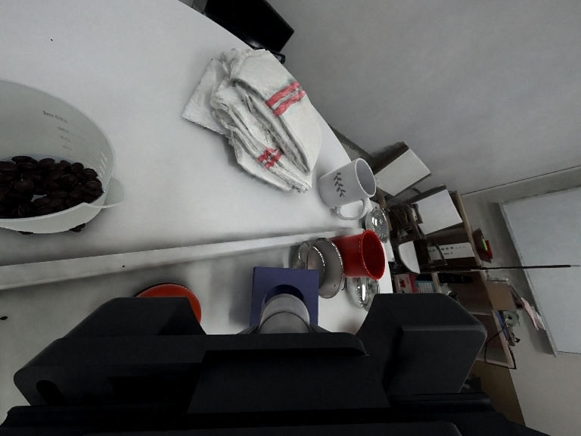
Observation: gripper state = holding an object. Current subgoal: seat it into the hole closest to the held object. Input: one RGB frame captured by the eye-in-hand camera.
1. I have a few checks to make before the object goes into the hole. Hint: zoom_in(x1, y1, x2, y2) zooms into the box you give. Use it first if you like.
zoom_in(210, 250, 330, 370)
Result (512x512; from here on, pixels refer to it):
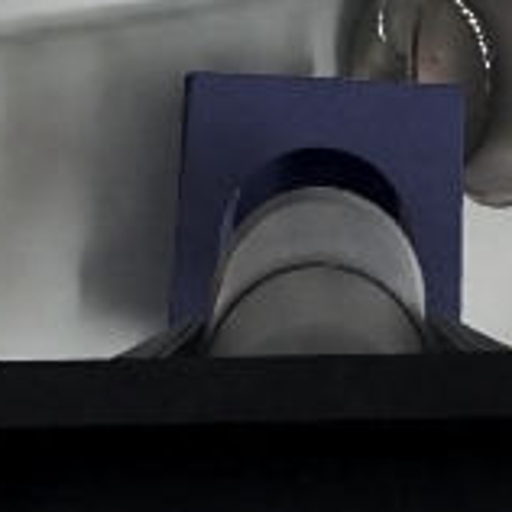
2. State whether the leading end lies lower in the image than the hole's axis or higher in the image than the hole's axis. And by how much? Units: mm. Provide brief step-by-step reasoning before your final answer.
Leading end at (318, 298), hole at (316, 249)
Gap along the axis ≈ 32.4 mm
Pushed straight in, it lands at (317, 264)
Its miss has a component of 15.6 px toward the bottom of the picture
Scale that way ≈ 4.22 px/mm
Offset = 15.6 / 4.22 = 3.7 mm
=> lower, 3.7 mm
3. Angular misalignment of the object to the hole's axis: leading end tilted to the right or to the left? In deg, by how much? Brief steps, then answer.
Leading end at (318, 298)
30 mm back along its center line: (317, 344)
If it were straight, that would be at (318, 341)
The difference has a component of 1.4 px to the left
At about 5.49 px/mm, that's 1.4 / 5.49 = 0.3 mm
Its rear end leans asin(0.3 / 30) = 1° that way, so its leading end points to the right
=> right, 1°
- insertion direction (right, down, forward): [-0.03, 0.25, 0.97]
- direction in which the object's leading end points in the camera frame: [-0.03, 0.24, 0.97]
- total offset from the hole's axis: 3.7 mm
